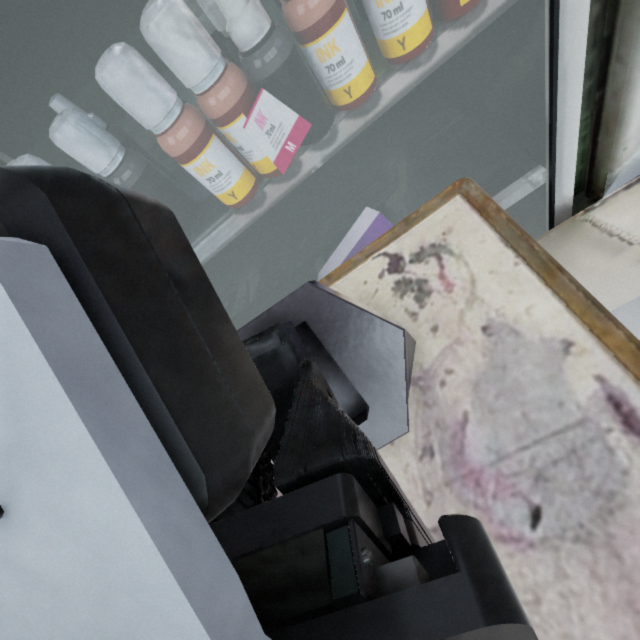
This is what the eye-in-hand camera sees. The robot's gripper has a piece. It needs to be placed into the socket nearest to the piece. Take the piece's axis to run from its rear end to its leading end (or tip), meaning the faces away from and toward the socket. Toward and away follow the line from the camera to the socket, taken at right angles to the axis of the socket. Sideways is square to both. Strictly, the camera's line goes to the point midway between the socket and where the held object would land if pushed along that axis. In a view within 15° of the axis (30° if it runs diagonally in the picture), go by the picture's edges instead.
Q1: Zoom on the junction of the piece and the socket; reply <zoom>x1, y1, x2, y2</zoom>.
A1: <zoom>200, 260, 430, 490</zoom>
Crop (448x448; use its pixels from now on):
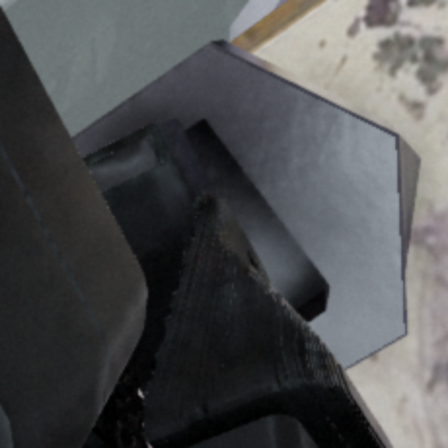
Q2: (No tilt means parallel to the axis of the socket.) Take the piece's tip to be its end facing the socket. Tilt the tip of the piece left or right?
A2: Left
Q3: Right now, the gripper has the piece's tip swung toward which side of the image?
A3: Right
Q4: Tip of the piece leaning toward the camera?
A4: No
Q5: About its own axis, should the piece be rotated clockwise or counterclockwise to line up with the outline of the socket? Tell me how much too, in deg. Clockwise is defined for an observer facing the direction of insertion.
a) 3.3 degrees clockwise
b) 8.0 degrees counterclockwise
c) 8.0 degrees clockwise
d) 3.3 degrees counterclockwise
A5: b
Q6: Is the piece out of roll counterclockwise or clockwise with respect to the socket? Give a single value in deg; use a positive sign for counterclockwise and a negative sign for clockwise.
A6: -8.0
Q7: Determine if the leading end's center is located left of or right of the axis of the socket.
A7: left
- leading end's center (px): [180, 247]
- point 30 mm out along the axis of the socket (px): [208, 291]
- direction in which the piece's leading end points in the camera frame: [0.16, -0.06, 0.99]
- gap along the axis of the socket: 8.4 mm
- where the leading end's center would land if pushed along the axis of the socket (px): [186, 236]
